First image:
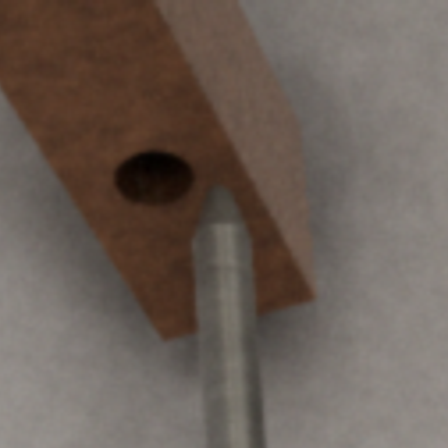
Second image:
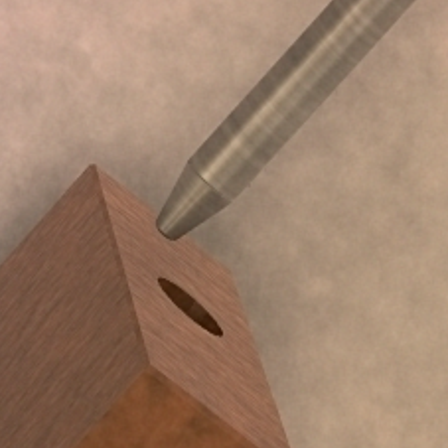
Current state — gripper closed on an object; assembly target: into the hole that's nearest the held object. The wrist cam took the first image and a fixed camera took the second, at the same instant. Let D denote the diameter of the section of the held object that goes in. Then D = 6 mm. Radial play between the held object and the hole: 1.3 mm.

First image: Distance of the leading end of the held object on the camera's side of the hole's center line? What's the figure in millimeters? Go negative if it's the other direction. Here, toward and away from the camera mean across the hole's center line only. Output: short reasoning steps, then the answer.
The first image: leading end at (218, 192), hole at (154, 178)
The second image: leading end at (163, 233), hole at (190, 306)
Let g be the gap along the axis, d the offset away from the first image's camera, and s the offset to the right in the first image
s ≈ 6.7 mm
In the first image it looks 1.7 mm out along the axis: 0.74 g + 0.67 d - 0.01 s = 1.7
In the second image it looks 3.6 mm out along the axis: 0.98 g + 0.2 d = 3.6
Solving: g = 4.0 mm, d = -1.8 mm
So: 1.8
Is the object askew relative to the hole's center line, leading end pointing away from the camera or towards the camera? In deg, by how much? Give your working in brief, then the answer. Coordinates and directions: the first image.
If it were straight, the object would be seen about 48° from end-on
It's seen about 47° from end-on
Its tail end leans 48 - 47 = 1° towards the camera, so its leading end points away from the camera
So: Away, 1 degree
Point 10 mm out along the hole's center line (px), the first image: (158, 250)
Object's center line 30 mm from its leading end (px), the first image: (233, 418)
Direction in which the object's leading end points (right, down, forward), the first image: [-0.08, -0.85, 0.52]
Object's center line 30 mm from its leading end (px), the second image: (369, 5)
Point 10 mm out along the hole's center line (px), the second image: (257, 231)
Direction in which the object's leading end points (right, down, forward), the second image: [-0.67, 0.73, 0.17]
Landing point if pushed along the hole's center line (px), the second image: (136, 263)
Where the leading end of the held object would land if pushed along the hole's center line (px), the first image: (216, 163)
